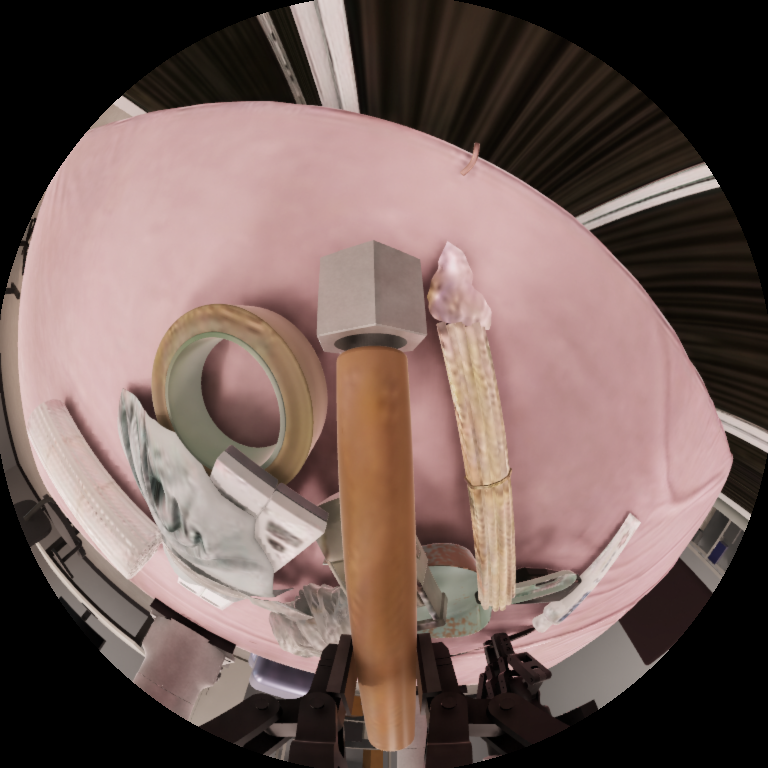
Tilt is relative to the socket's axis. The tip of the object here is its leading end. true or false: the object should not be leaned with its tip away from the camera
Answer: true
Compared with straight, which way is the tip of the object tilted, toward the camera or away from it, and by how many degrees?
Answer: Away from the camera, 6°
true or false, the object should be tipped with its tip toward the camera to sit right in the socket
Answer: true
